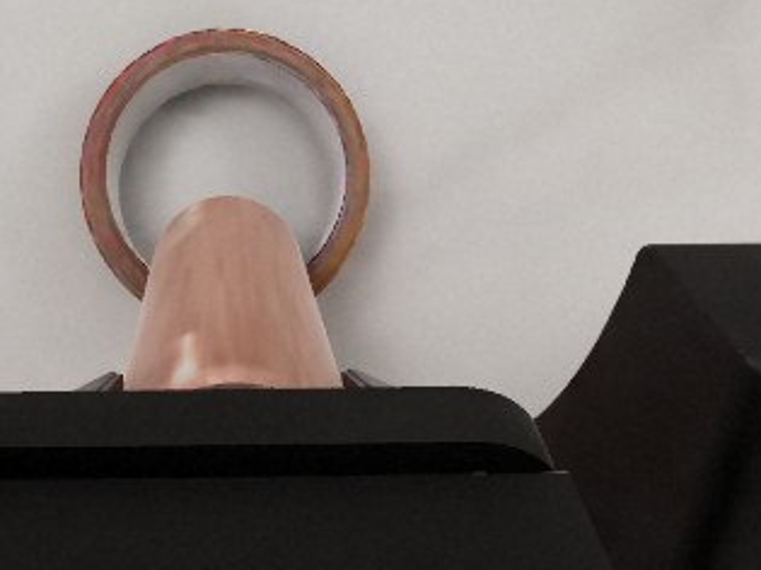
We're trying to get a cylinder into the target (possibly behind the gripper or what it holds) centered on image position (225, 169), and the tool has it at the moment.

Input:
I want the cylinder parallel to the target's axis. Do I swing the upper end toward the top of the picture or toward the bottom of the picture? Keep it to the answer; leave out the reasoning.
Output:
up
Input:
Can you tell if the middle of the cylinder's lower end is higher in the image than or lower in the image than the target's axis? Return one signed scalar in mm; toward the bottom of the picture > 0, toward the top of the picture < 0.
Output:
30.7
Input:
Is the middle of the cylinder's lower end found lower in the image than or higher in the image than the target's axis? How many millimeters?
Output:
30.7 mm lower
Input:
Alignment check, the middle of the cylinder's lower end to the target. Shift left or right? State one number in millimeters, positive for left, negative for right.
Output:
0.3
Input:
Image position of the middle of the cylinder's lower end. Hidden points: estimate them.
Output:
(227,270)
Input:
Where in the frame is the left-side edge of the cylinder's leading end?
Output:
(152,269)
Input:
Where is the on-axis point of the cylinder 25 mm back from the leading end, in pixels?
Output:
(228,306)
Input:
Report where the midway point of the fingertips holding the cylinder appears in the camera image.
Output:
(226,390)
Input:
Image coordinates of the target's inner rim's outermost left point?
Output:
(103,169)
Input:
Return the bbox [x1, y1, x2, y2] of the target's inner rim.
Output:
[106, 53, 346, 299]
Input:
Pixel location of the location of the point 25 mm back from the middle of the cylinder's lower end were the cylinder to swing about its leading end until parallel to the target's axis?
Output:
(229,267)
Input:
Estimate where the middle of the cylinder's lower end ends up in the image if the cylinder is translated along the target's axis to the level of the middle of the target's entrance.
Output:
(226,271)
